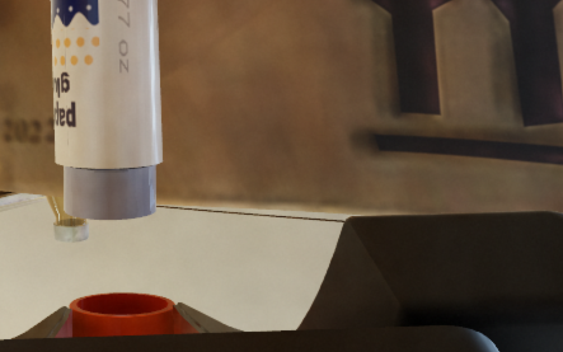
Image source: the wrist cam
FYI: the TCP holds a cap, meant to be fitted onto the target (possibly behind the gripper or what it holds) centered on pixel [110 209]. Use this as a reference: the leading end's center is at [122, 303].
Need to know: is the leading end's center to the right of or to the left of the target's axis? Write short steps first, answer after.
Leading end at [122, 303], target at [110, 209]
Gap along the axis ≈ 25.8 mm
Pushed straight on, it lands at [121, 200]
Its miss has a component of 10.9 px to the right
Scale that way ≈ 4.07 px/mm
Offset = 10.9 / 4.07 = 2.7 mm
=> Right

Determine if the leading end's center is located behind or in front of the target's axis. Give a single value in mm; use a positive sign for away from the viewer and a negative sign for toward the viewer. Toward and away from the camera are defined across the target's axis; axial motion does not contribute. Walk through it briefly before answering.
Leading end at [122, 303], target at [110, 209]
Gap along the axis ≈ 25.8 mm
Pushed straight on, it lands at [121, 200]
Its miss has a component of 8.7 px away from the viewer
Scale that way ≈ 0.84 px/mm
Offset = 8.7 / 0.84 = 10.4 mm
=> 10.4

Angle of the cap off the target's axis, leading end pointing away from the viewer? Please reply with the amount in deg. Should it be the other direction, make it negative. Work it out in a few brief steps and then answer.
Leading end at [122, 303]
10 mm back along its center line: [122, 345]
If it were straight, that would be at [122, 343]
The difference has a component of 2.3 px toward the viewer
At about 1.73 px/mm, that's 2.3 / 1.73 = 1.3 mm
Its rear end leans asin(1.3 / 10) = 7° that way, so its leading end points away from the viewer
=> 7

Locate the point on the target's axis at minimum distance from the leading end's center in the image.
[111, 319]
